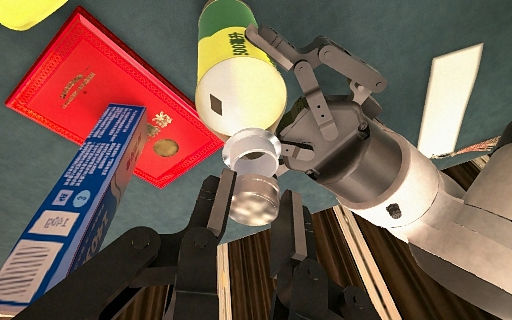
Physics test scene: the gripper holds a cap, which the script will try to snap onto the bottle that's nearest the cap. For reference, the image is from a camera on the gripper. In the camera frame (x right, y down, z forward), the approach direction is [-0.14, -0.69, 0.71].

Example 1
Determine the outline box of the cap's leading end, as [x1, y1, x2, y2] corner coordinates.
[227, 173, 280, 208]
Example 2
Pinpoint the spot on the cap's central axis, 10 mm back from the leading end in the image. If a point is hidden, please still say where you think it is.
(251, 207)
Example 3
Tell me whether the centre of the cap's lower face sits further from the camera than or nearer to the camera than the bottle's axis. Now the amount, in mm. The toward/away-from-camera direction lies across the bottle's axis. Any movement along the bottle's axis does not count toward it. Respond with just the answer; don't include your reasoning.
12.6 mm further
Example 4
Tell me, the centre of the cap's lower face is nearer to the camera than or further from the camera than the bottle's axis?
Further
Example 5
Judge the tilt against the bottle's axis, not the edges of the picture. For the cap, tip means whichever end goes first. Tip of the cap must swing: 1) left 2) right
1
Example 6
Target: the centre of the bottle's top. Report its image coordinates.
(255, 167)
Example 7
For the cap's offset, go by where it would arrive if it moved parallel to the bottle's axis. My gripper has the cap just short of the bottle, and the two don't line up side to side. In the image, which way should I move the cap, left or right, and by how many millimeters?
Right, 2.9 mm
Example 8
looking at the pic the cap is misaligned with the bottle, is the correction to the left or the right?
to the right
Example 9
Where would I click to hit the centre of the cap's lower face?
(253, 192)
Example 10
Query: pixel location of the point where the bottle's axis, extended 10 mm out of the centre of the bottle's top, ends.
(257, 182)
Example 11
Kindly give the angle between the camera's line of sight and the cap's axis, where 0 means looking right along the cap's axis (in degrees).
49
